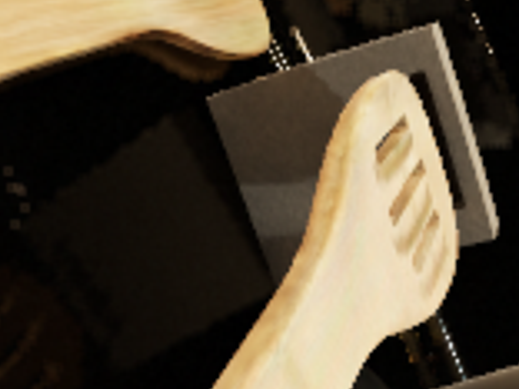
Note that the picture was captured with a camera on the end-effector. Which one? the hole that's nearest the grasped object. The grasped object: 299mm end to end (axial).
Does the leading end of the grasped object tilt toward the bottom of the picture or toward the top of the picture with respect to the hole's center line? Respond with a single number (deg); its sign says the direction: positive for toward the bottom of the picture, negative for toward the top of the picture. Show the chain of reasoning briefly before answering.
Leading end at [427, 147]
50 mm back along its center line: [401, 200]
If it were straight, that would be at [403, 185]
The difference has a component of 15.3 px toward the bottom of the picture
At about 3.98 px/mm, that's 15.3 / 3.98 = 3.8 mm
Its tail end leans asin(3.8 / 50) = 4° that way, so its leading end points toward the top of the picture
So: -4
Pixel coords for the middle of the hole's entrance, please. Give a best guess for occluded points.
[431, 143]
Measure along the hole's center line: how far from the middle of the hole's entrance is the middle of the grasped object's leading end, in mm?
Unclear from nearly end-on: about 8 to 36 mm. A look from the side would settle it.
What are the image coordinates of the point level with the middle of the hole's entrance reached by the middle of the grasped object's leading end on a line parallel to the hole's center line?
[435, 136]
